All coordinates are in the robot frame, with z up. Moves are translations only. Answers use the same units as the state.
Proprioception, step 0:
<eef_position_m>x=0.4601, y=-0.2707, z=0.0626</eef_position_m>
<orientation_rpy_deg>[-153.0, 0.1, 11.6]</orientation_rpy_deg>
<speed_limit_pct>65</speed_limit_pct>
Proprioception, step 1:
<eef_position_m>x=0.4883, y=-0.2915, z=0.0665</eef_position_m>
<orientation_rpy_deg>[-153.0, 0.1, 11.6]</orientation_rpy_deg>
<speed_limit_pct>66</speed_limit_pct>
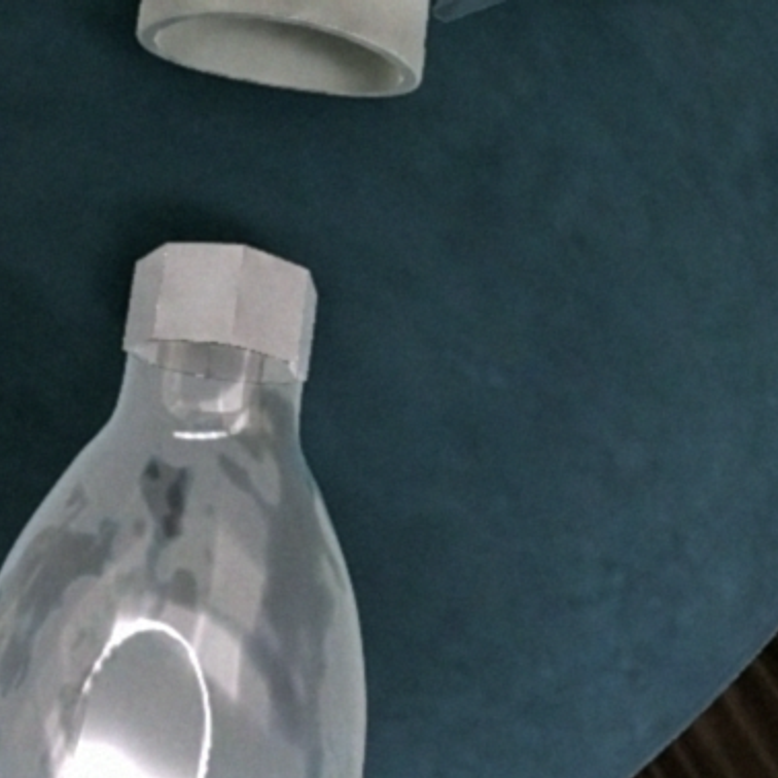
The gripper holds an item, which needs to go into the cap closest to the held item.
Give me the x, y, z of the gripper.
x=0.4883, y=-0.2915, z=0.0665
